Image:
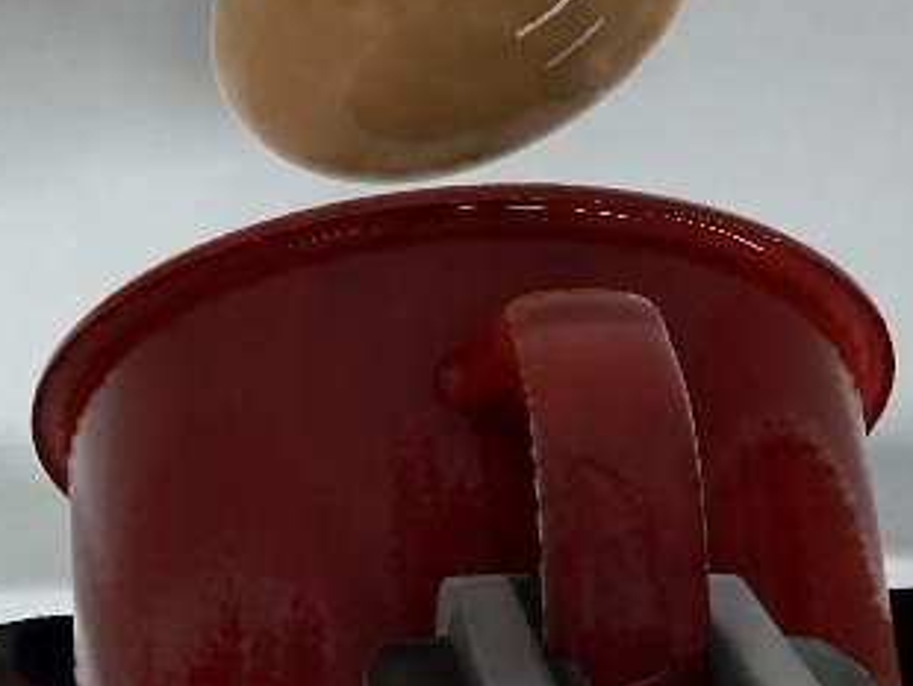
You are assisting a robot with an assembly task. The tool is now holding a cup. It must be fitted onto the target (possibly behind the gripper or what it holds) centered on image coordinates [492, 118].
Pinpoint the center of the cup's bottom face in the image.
(449, 399)
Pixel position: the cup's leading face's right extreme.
(878, 351)
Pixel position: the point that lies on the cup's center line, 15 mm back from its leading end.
(460, 524)
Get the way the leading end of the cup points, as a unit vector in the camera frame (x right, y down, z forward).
[-0.02, -0.89, 0.46]
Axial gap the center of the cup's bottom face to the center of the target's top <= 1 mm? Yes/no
No
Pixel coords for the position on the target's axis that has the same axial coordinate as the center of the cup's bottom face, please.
(533, 347)
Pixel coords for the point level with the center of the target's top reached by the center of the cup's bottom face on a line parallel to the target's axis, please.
(414, 175)
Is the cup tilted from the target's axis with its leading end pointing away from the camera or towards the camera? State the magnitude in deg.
Towards, 1°
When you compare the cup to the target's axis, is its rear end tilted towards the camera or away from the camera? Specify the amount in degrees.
Away, 1°
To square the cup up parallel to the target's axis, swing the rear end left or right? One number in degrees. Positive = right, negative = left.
3
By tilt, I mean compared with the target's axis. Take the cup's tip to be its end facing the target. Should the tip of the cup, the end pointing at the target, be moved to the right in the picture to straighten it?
No
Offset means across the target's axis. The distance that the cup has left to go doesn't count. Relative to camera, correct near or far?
Near
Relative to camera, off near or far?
Far
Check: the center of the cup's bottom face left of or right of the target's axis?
Left
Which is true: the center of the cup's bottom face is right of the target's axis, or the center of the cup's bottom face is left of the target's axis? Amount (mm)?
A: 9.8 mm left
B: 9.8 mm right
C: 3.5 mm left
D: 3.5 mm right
A
